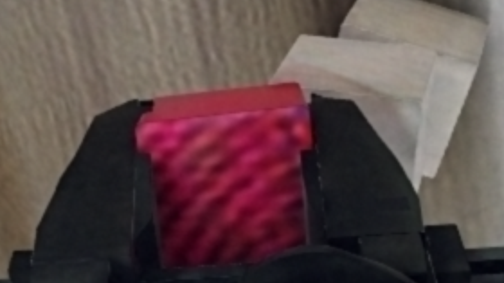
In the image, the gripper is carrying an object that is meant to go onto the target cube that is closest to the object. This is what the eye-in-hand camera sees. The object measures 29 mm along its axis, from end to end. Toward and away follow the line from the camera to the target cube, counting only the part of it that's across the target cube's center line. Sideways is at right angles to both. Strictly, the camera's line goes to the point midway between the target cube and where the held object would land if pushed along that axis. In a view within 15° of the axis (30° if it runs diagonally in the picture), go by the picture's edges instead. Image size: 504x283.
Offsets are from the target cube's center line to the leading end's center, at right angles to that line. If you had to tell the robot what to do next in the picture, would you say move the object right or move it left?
I'd say move it right.
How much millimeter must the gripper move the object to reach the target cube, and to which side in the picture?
17.7 mm to the right
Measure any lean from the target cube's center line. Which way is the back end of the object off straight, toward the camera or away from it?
Toward the camera, by 19°.
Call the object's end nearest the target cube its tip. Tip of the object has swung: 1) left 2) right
1
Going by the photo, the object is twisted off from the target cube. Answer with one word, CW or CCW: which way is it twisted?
CCW
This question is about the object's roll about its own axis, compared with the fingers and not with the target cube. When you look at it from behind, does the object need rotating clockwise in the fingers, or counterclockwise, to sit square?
clockwise
